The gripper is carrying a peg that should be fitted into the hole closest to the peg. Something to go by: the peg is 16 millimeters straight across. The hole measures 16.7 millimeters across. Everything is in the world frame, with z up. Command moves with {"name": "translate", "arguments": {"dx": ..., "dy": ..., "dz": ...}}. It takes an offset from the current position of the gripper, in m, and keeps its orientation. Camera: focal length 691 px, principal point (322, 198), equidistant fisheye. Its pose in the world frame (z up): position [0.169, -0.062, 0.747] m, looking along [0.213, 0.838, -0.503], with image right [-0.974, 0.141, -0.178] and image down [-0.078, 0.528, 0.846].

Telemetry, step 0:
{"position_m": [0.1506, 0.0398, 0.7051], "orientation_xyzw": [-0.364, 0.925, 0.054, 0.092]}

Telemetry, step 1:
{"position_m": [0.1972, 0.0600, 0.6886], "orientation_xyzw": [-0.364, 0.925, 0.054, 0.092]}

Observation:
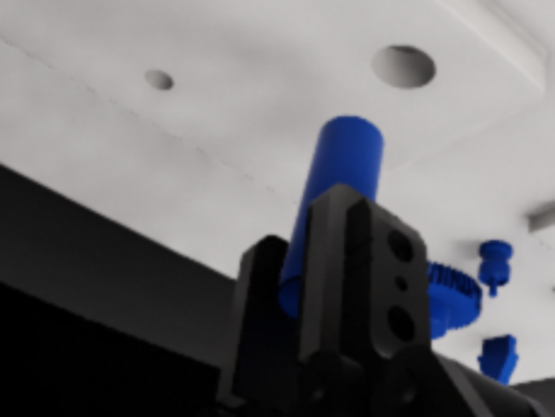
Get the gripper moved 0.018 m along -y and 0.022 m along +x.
{"name": "translate", "arguments": {"dx": 0.0220, "dy": -0.0180, "dz": 0.0000}}
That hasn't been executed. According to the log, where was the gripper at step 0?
[0.1506, 0.0398, 0.7051]
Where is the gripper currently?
[0.1972, 0.0600, 0.6886]
